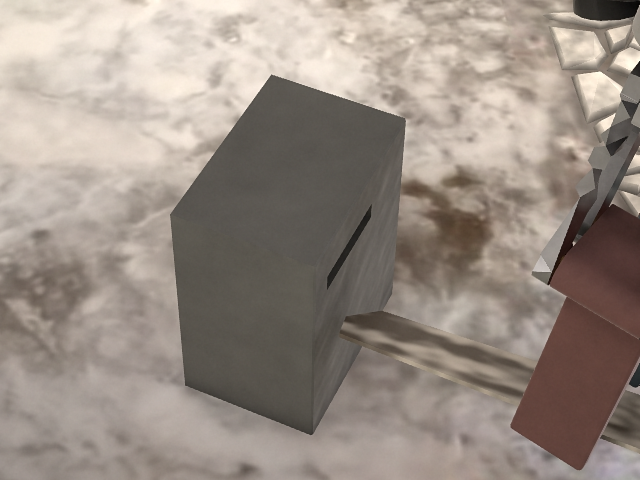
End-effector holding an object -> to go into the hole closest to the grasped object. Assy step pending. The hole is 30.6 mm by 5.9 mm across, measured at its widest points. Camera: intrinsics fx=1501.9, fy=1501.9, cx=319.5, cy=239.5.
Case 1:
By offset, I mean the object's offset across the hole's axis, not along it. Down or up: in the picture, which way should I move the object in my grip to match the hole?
up

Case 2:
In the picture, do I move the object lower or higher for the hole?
Move it higher in the picture.

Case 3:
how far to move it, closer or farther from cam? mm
closer, 7 mm

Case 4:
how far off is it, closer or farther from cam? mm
farther, 7 mm

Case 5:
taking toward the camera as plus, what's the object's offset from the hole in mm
-7 mm

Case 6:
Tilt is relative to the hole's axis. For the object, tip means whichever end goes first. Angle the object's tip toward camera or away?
toward

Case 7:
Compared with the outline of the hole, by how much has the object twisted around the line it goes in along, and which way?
Clockwise, 28°.

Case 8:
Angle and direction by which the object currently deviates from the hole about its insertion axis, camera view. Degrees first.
28° clockwise

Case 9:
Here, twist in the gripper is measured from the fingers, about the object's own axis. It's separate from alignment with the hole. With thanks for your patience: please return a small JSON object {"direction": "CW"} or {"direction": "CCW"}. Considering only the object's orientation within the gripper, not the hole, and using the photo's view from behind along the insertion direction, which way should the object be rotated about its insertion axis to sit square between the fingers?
{"direction": "CCW"}
